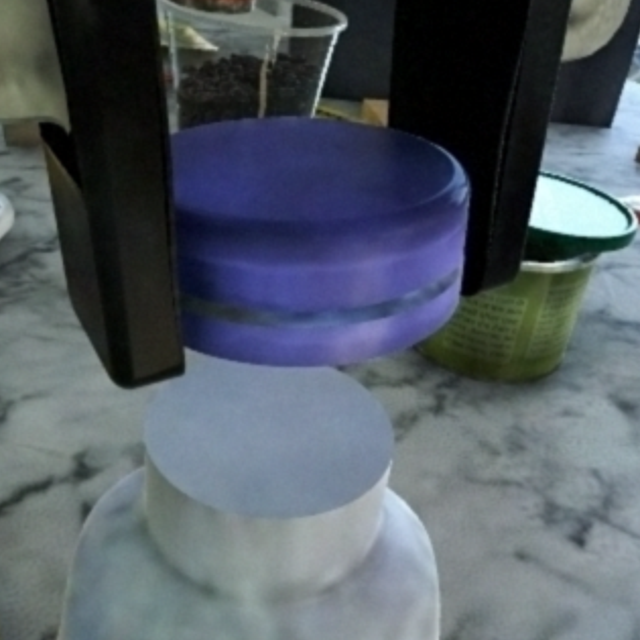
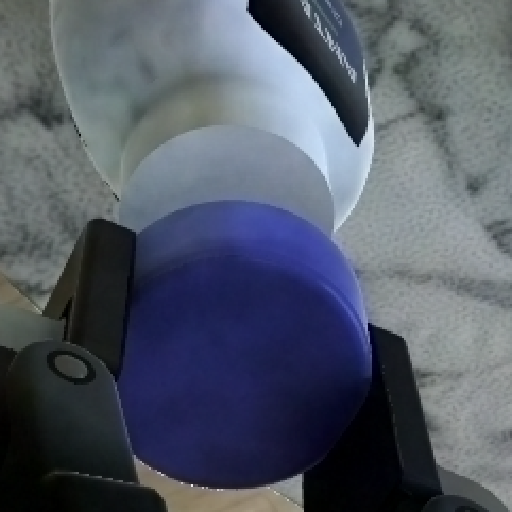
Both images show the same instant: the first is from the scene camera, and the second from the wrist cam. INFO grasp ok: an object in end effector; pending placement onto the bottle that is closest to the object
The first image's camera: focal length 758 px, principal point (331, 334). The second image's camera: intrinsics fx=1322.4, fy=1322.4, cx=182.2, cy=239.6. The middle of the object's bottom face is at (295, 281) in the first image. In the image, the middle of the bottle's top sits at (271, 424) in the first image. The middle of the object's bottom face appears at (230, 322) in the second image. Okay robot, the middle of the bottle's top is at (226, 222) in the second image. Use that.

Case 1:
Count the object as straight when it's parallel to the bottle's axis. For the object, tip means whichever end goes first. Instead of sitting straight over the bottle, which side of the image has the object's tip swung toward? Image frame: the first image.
Right
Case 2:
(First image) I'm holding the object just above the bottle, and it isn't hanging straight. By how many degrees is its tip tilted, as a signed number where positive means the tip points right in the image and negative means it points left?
6°
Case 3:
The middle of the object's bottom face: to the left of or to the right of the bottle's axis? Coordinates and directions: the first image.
Right
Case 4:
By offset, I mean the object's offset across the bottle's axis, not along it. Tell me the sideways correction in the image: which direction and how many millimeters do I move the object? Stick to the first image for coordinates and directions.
Left, 1.3 mm
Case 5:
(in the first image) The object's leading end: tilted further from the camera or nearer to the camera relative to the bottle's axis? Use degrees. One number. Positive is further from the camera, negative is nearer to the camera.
-3
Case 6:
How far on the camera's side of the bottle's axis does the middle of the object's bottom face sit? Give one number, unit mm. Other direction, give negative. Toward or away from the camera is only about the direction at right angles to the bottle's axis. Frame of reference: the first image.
+1.3
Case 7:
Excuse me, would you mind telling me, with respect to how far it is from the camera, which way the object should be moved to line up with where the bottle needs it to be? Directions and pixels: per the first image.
Farther from the camera
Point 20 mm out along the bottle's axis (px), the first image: (282, 303)
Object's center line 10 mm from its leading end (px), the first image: (294, 203)
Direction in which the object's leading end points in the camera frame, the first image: [-0.02, 0.86, 0.51]
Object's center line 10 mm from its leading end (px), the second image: (231, 358)
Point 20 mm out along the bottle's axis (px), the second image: (231, 295)
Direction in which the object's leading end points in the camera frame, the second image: [0.01, -0.46, 0.89]
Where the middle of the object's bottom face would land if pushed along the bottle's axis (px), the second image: (224, 232)
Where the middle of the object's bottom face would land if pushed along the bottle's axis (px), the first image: (279, 431)
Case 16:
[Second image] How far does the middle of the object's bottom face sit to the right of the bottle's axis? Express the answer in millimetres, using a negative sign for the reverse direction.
-0.5
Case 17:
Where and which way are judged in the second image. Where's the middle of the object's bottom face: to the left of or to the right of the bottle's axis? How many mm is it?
0.5 mm left
